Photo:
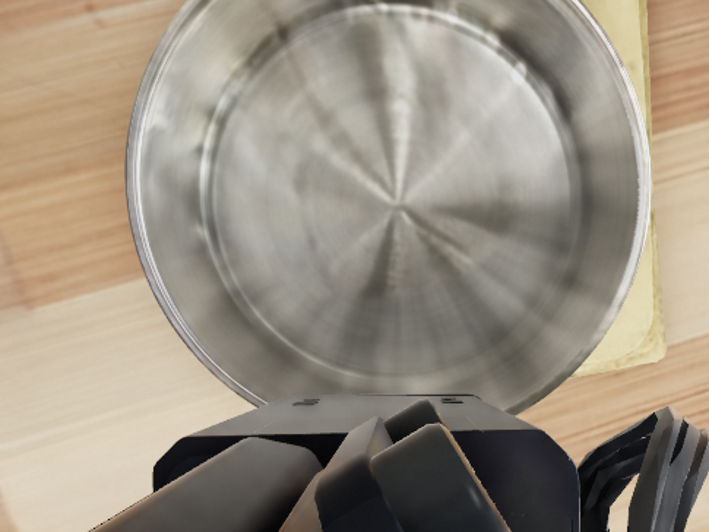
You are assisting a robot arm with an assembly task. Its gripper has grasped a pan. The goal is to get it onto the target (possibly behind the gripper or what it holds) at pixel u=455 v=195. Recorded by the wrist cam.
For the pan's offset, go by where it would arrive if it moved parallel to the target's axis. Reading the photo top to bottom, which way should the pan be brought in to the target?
Toward the top
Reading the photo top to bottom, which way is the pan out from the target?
Toward the bottom
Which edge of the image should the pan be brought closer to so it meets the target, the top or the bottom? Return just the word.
top
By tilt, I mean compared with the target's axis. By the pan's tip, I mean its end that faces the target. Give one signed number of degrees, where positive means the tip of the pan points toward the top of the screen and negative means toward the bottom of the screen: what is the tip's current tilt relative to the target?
-4
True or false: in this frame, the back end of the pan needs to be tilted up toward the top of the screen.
False
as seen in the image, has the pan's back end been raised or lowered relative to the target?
it's been raised.
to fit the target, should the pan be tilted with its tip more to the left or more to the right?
left
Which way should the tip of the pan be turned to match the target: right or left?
Left
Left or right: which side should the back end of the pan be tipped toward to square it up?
Right
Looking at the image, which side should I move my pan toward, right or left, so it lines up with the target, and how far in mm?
Right, 16 mm
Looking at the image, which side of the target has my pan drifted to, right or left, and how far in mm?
Left, 16 mm
